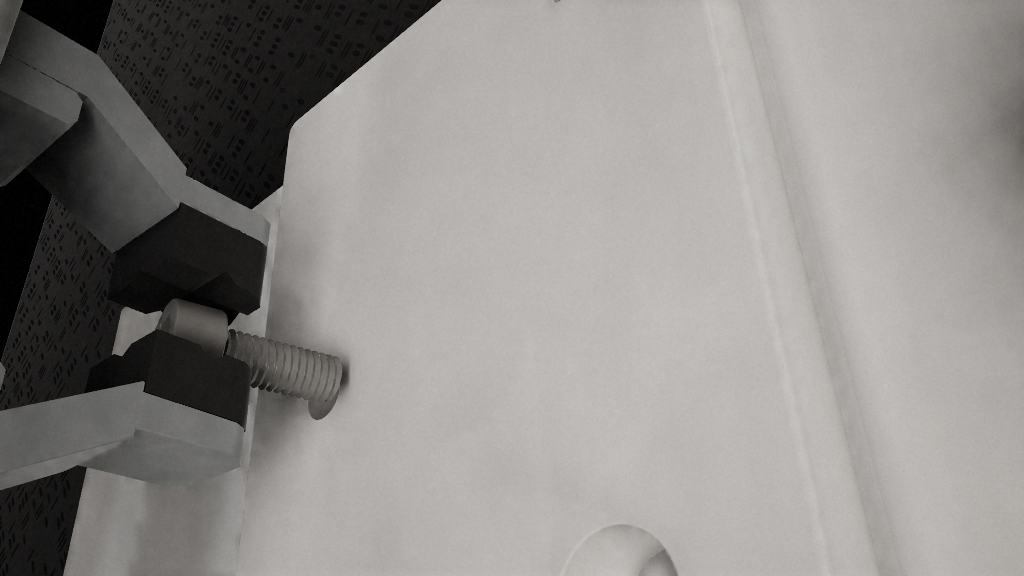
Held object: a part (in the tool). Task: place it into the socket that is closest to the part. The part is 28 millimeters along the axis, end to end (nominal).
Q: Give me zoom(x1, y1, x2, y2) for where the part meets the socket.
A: zoom(130, 240, 400, 510)
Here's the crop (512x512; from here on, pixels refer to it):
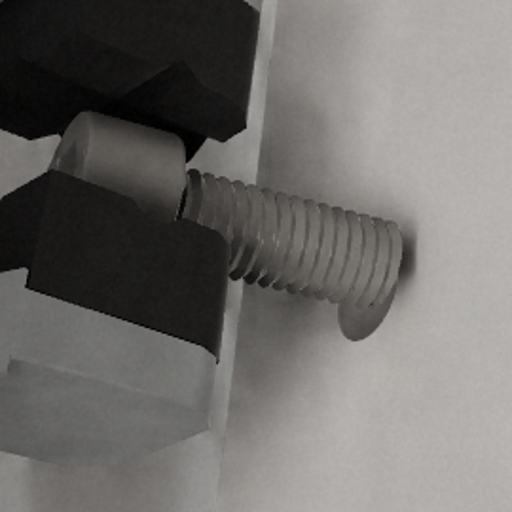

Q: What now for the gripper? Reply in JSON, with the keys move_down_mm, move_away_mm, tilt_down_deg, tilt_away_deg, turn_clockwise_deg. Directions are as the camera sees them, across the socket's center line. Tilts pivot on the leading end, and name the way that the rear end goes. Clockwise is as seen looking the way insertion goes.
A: {"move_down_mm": 2.5, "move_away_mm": 4.4, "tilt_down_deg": -5, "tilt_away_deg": -9, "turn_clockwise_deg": 0}
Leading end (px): x=380, y=266
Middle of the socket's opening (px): x=366, y=291
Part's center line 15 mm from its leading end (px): x=218, y=226
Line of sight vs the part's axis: 68°
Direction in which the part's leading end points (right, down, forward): [0.81, 0.28, 0.52]
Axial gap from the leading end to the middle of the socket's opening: 2.2 mm
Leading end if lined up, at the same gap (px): x=346, y=285
